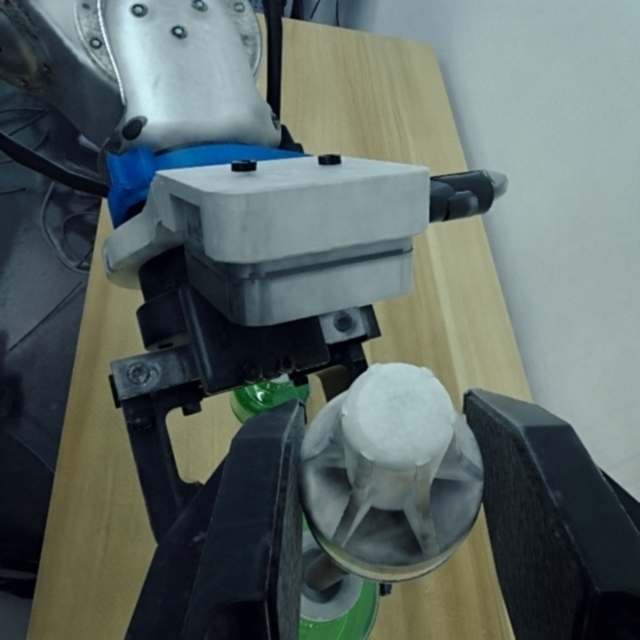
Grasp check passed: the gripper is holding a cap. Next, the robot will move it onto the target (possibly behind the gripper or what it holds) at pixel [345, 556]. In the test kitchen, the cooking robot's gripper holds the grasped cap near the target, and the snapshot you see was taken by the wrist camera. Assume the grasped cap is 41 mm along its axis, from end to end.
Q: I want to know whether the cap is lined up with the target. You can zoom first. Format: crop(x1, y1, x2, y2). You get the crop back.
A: crop(220, 370, 490, 640)
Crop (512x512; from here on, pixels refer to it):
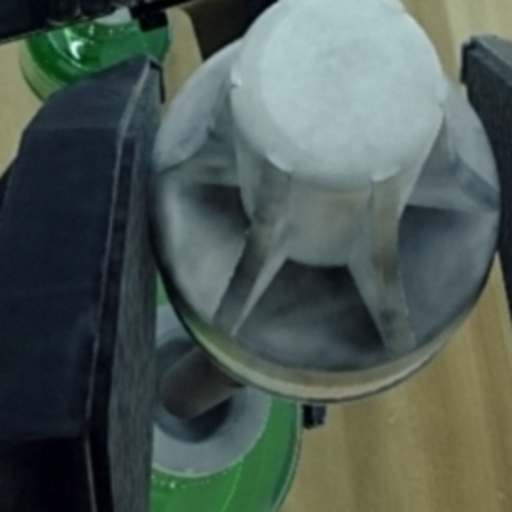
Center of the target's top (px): (237, 353)
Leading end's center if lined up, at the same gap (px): (335, 285)

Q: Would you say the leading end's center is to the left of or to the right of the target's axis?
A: Left

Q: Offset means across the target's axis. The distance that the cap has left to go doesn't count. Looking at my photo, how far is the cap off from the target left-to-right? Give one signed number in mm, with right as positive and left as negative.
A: -1.6 mm
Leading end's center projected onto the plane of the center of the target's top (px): (223, 310)
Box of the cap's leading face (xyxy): [156, 78, 475, 405]

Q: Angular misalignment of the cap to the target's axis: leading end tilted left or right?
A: Right
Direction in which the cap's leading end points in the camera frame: [0.07, 0.47, 0.88]

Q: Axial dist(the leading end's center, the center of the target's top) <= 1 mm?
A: No

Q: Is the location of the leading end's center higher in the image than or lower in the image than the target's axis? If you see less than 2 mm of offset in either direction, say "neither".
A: Higher
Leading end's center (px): (314, 230)
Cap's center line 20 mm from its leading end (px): (323, 173)

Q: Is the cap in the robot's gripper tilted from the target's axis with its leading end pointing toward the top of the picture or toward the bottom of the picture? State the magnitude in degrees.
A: 4° up

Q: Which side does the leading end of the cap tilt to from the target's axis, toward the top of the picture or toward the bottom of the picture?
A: Up
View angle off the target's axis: 17°
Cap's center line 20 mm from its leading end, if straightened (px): (397, 157)
